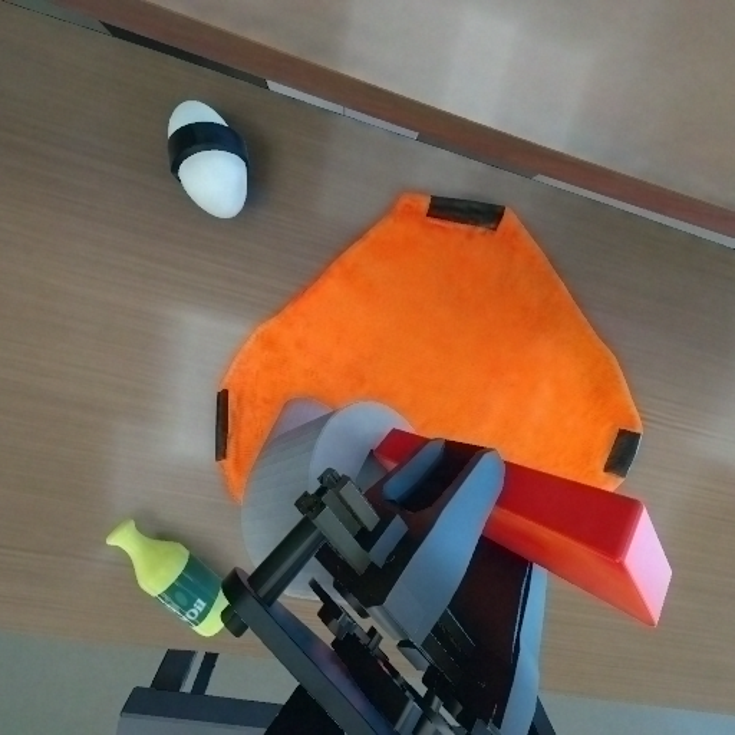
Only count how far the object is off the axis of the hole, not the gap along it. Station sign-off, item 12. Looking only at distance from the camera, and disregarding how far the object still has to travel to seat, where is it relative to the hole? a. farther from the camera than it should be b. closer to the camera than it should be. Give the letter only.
a

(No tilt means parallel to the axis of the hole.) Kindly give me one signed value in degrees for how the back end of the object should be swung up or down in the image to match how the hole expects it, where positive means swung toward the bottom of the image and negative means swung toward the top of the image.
-24°

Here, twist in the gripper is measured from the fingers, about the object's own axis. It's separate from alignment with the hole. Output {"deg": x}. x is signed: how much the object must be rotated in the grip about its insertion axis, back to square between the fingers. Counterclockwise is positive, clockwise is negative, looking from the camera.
{"deg": -5}

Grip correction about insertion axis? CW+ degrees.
+5°

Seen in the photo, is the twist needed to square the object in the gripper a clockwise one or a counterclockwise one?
It's a clockwise twist.

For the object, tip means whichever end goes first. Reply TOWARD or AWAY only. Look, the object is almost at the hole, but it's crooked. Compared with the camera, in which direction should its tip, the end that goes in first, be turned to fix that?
TOWARD

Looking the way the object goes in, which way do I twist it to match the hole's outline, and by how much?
Clockwise, 4°

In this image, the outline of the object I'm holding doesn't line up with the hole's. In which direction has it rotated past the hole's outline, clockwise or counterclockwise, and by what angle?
Counterclockwise, 4°.

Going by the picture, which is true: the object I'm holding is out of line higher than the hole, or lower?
higher

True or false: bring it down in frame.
True
